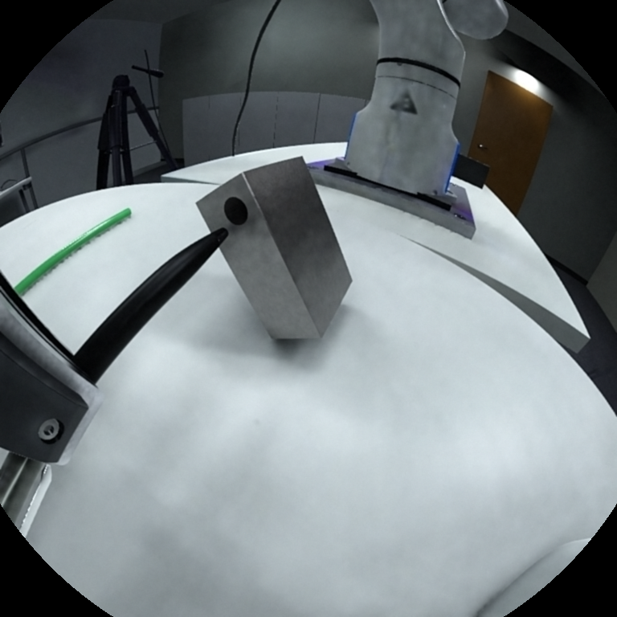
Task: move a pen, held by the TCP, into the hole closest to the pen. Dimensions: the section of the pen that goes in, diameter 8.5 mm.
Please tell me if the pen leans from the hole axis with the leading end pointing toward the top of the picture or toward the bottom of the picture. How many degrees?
Up, 5°

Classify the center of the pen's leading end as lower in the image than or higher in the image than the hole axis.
Lower

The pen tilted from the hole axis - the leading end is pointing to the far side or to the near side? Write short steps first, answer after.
Leading end at [224, 231]
50 mm back along its center line: [106, 343]
If it were straight, that would be at [96, 329]
The difference has a component of 1.6 px to the far side
At about 0.49 px/mm, that's 1.6 / 0.49 = 3.3 mm
Its back end leans asin(3.3 / 50) = 4° that way, so its leading end points to the near side
Final answer: Near side

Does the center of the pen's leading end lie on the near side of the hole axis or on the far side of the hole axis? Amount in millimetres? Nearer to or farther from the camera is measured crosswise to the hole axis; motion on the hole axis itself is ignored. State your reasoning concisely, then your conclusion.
Leading end at [224, 231], hole at [235, 211]
Gap along the axis ≈ 1.5 mm
Pushed straight in, it lands at [227, 230]
Its miss has a component of 15.9 px to the far side
Scale that way ≈ 2.18 px/mm
Offset = 15.9 / 2.18 = 7.3 mm
Final answer: Far side, 7.3 mm

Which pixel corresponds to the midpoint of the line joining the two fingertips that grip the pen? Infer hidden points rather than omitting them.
[64, 409]

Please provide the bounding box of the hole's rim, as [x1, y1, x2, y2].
[223, 196, 247, 225]

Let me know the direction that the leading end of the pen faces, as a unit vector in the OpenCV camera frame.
[0.42, -0.67, 0.61]

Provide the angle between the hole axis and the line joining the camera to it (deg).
44°
